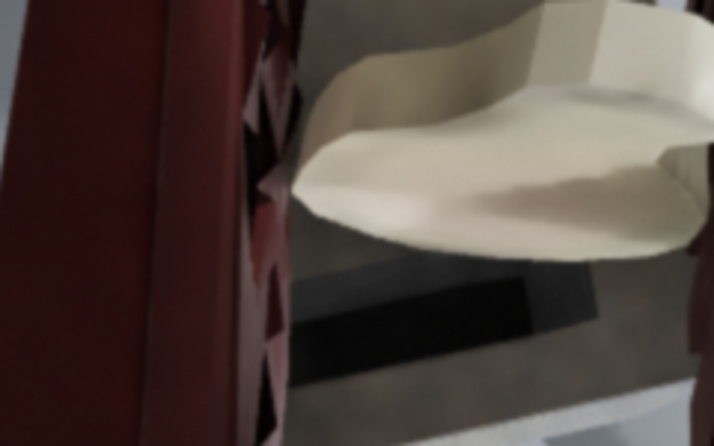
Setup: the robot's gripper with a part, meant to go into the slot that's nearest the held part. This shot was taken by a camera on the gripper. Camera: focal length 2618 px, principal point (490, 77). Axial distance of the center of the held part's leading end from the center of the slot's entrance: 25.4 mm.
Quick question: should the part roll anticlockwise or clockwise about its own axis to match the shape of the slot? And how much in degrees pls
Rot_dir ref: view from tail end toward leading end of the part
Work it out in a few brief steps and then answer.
Across its leading end, its midline runs from (388, 214) to (565, 236)
Matched to the slot, that would run from (389, 244) to (563, 206)
So it's rolled about 19° clockwise
=> 19° anticlockwise

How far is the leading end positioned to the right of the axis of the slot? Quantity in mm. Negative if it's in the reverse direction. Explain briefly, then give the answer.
Leading end at (476, 225), slot at (419, 306)
Gap along the axis ≈ 25.4 mm
Pushed straight in, it lands at (414, 300)
Its miss has a component of 5.6 px to the left
Scale that way ≈ 19.31 px/mm
Offset = 5.6 / 19.31 = 0.3 mm
=> -0.3

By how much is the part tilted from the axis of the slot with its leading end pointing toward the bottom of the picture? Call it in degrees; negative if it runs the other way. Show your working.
Leading end at (476, 225)
30 mm back along its center line: (592, 75)
If it were straight, that would be at (599, 78)
The difference has a component of 3.4 px toward the top of the picture
At about 31.51 px/mm, that's 3.4 / 31.51 = 0.1 mm
Its tail end leans asin(0.1 / 30) = 0° that way
=> 0

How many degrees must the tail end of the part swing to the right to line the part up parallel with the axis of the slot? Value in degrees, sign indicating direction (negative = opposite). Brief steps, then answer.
Leading end at (476, 225)
30 mm back along its center line: (592, 75)
If it were straight, that would be at (599, 78)
The difference has a component of 7.3 px to the left
At about 31.8 px/mm, that's 7.3 / 31.8 = 0.2 mm
Its tail end leans asin(0.2 / 30) = 0° that way
=> 0
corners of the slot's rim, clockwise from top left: (231, 293), (580, 217), (604, 319), (254, 397)
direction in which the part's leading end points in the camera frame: [-0.12, 0.21, 0.97]
